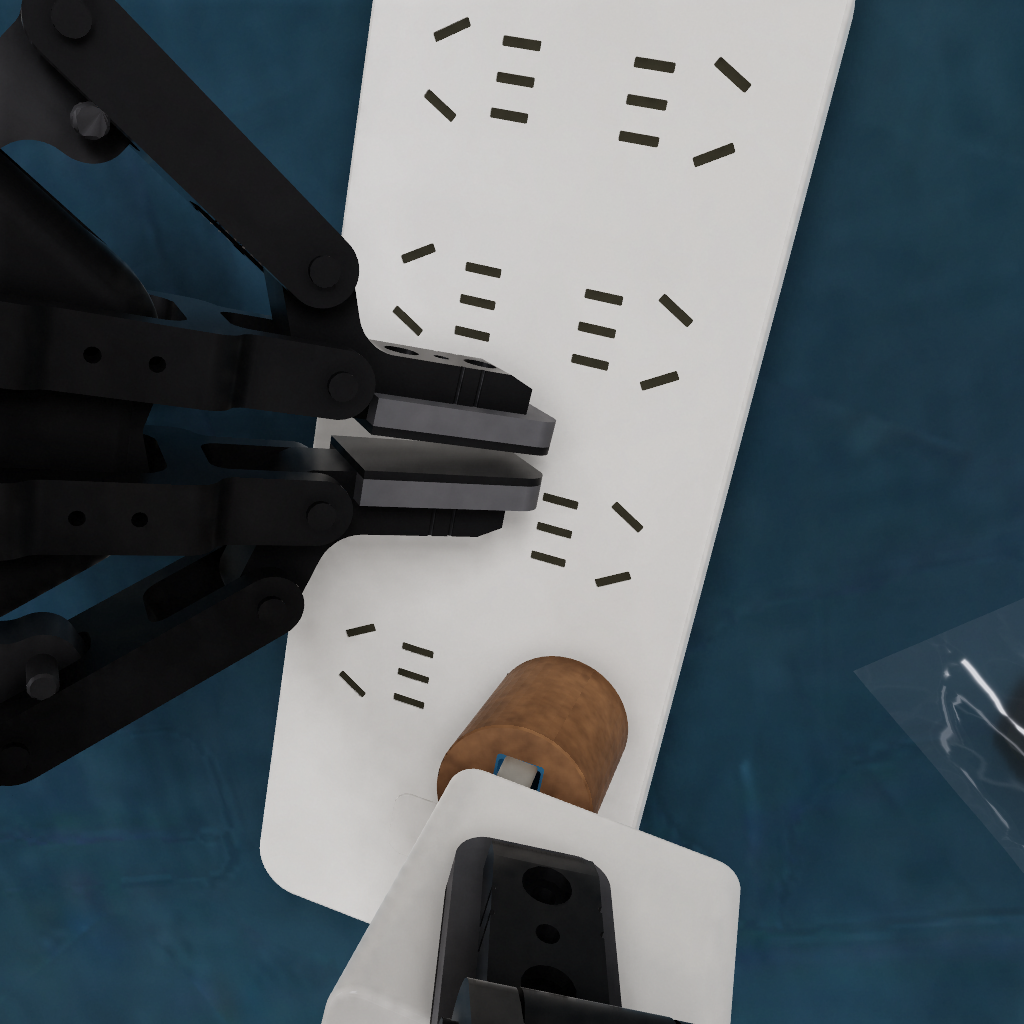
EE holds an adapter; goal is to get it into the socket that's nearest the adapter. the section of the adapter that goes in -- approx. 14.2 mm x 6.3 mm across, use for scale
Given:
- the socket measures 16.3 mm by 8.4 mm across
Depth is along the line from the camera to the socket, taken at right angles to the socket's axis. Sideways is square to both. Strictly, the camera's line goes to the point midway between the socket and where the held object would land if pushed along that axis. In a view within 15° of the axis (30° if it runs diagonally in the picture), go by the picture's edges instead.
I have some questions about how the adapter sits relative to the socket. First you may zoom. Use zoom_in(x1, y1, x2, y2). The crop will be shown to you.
zoom_in(400, 670, 610, 880)
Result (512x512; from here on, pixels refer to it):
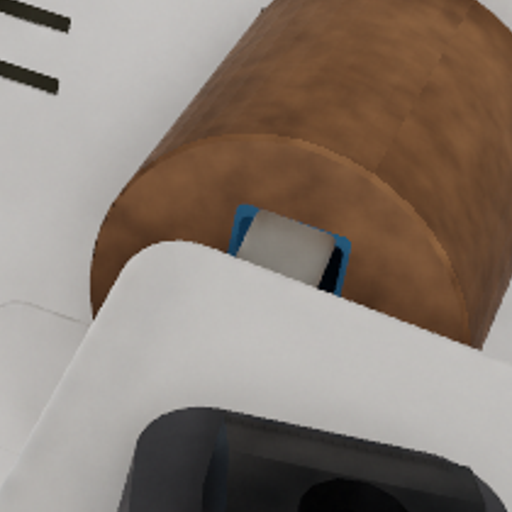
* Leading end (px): [276, 294]
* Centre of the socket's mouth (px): [273, 321]
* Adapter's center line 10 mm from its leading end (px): [241, 372]
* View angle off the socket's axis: 34°
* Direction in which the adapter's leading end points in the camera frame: [0.26, -0.31, 0.91]
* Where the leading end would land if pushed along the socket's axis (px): [288, 274]
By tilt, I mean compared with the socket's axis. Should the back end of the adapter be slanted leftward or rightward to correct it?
It should be slanted leftward.
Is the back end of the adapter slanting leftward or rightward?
It slants rightward.
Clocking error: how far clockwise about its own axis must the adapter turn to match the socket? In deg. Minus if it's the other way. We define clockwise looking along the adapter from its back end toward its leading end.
-4
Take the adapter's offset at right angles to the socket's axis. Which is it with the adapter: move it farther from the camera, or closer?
Move it farther from the camera, 4 mm.
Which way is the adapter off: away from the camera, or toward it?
toward
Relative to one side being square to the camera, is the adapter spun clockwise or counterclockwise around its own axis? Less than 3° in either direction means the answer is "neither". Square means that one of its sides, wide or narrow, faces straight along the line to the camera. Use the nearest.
Counterclockwise
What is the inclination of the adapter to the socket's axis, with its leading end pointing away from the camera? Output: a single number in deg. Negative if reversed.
-3
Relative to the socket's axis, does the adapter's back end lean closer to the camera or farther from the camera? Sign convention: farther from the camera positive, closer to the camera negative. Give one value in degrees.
3
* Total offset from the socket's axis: 4 mm
